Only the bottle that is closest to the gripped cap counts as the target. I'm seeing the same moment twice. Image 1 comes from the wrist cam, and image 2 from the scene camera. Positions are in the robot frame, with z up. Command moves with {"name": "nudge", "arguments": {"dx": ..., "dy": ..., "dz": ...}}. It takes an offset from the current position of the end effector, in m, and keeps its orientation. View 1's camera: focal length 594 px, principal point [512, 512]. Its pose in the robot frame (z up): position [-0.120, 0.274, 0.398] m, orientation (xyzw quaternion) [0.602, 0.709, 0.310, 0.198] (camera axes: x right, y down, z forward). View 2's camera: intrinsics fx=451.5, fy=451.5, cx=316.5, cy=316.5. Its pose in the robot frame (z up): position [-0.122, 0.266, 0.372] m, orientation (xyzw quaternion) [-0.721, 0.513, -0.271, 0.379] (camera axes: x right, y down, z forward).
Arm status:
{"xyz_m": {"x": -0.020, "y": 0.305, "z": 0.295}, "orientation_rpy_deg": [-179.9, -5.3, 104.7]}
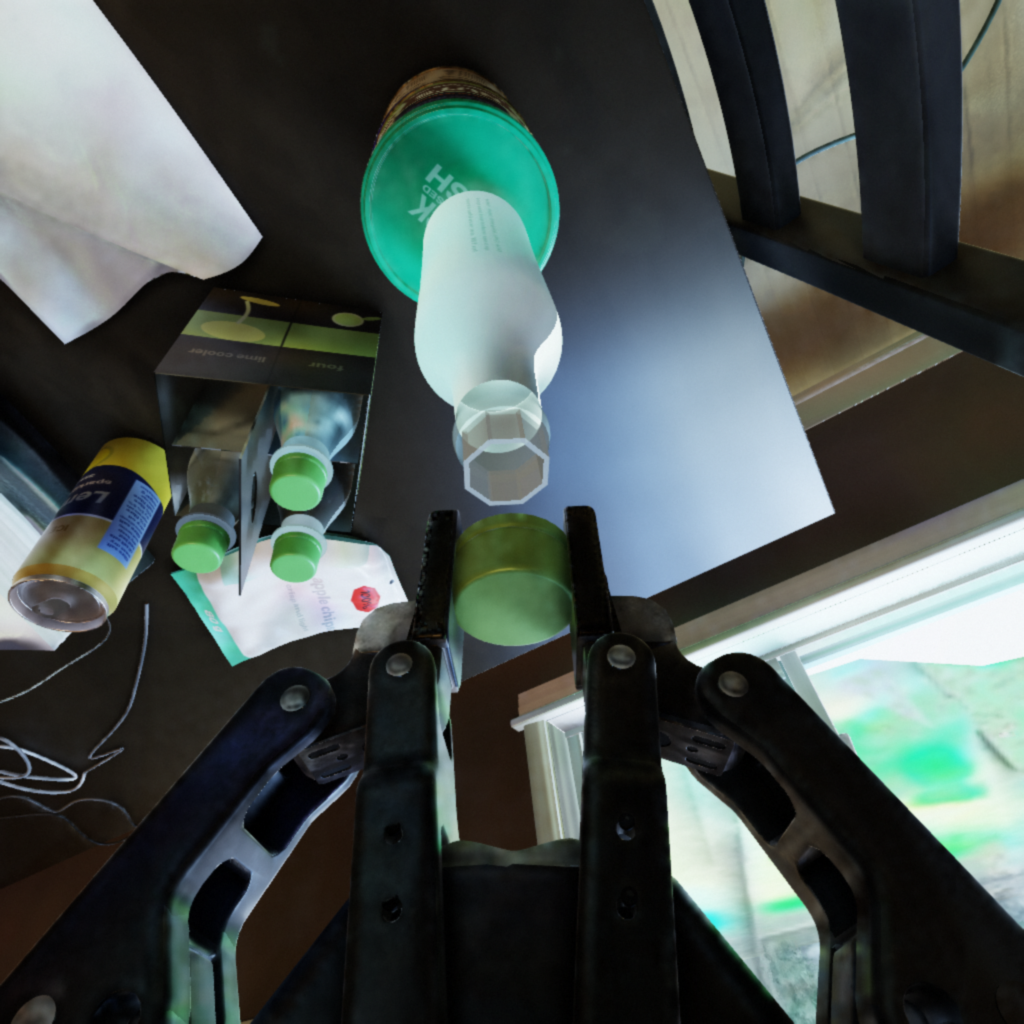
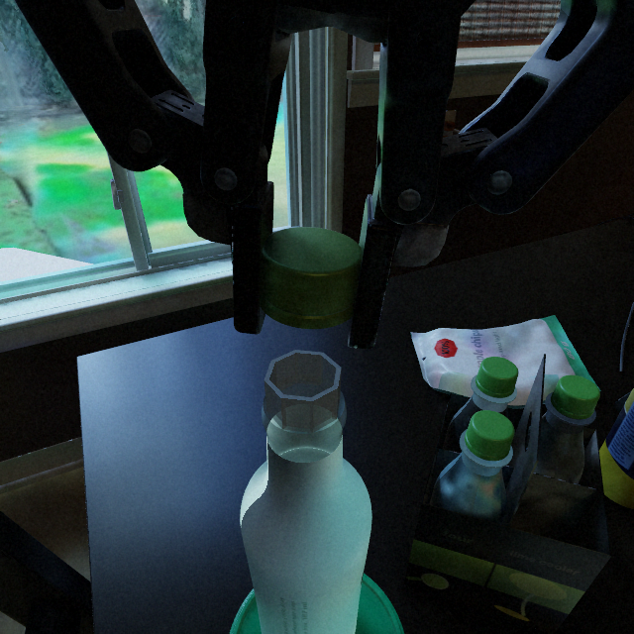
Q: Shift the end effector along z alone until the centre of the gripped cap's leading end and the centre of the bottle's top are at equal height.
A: {"name": "nudge", "arguments": {"dx": 0.000, "dy": 0.000, "dz": -0.019}}
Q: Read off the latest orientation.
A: [-179.9, -5.3, 104.7]
